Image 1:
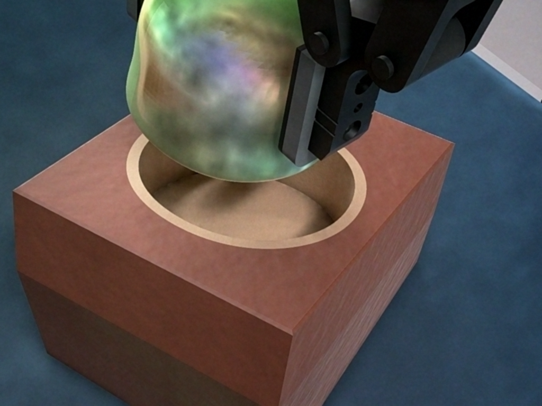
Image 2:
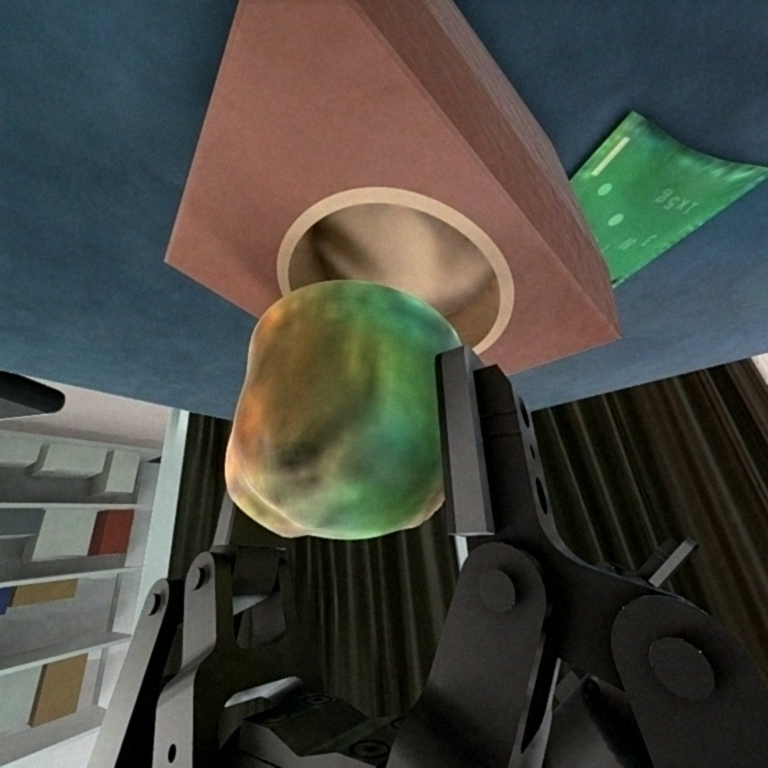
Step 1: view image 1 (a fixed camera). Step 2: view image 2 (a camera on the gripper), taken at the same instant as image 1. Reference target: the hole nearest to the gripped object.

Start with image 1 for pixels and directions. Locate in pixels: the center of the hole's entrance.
(248, 171)

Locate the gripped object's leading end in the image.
(231, 113)

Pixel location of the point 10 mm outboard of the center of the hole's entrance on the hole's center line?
(251, 143)

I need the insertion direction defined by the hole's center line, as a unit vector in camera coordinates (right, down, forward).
[-0.13, 0.79, 0.60]

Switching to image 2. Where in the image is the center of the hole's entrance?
(389, 306)

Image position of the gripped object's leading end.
(358, 356)

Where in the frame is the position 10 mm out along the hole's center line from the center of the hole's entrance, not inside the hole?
(382, 330)

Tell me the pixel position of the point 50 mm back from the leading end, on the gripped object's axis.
(335, 535)

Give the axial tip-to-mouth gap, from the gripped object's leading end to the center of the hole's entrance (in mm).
17 mm

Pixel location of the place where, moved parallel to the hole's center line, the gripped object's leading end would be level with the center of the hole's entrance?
(371, 315)

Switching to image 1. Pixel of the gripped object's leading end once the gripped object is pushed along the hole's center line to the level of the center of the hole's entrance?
(226, 159)

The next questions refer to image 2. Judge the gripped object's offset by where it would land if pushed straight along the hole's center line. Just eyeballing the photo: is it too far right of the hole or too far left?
It's too far left.

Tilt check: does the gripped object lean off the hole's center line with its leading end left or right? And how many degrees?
left, 7.8°

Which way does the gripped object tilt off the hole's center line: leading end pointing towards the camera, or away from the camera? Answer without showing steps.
away

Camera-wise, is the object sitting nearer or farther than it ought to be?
farther

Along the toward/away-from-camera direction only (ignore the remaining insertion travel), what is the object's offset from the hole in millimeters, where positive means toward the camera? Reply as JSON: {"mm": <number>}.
{"mm": -7}

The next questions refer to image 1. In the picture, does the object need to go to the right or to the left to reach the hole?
It needs to go to the right.

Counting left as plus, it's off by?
7 mm
